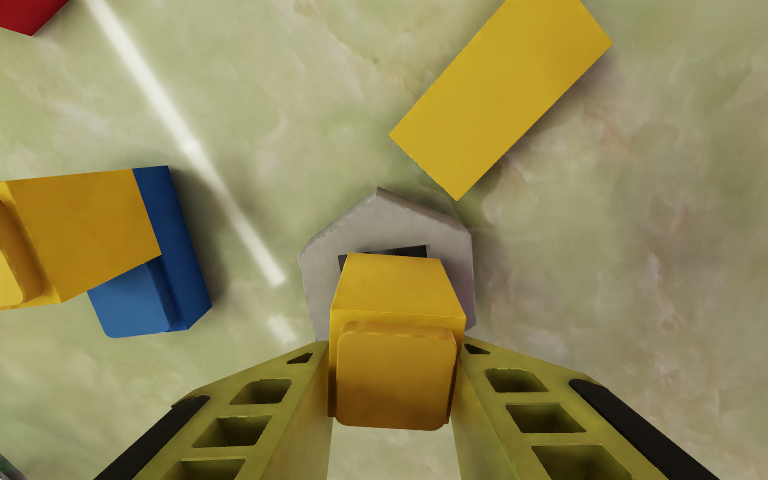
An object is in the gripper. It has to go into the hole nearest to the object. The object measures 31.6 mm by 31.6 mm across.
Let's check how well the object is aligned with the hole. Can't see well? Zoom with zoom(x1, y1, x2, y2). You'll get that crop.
zoom(220, 190, 470, 440)
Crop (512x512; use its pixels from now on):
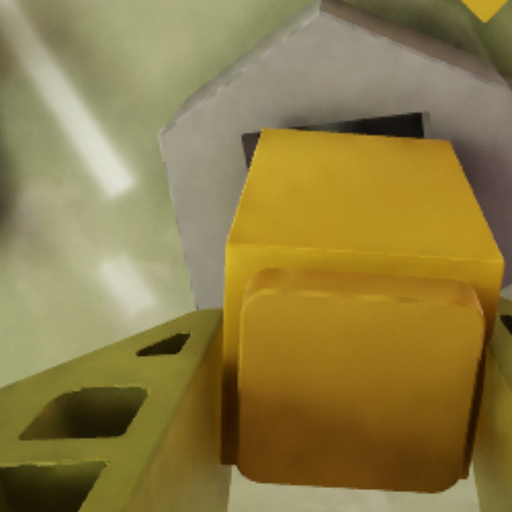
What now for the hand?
Twist the object 12° anticlockwise, as seen from its rear end. Then push it straight in.
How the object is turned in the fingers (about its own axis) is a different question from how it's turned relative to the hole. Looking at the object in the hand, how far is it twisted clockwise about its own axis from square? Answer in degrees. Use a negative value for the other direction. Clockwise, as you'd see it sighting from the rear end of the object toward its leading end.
7
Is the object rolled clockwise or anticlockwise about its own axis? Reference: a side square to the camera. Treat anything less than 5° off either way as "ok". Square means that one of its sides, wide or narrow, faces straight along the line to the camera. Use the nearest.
Clockwise
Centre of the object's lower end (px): [348, 218]
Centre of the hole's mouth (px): [346, 208]
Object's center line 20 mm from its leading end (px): [351, 282]
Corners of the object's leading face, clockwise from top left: [262, 127], [450, 140], [428, 302], [255, 291]
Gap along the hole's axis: 3 mm
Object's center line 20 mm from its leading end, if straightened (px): [350, 280]
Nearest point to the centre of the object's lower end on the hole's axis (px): [346, 217]
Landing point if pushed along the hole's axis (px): [348, 210]
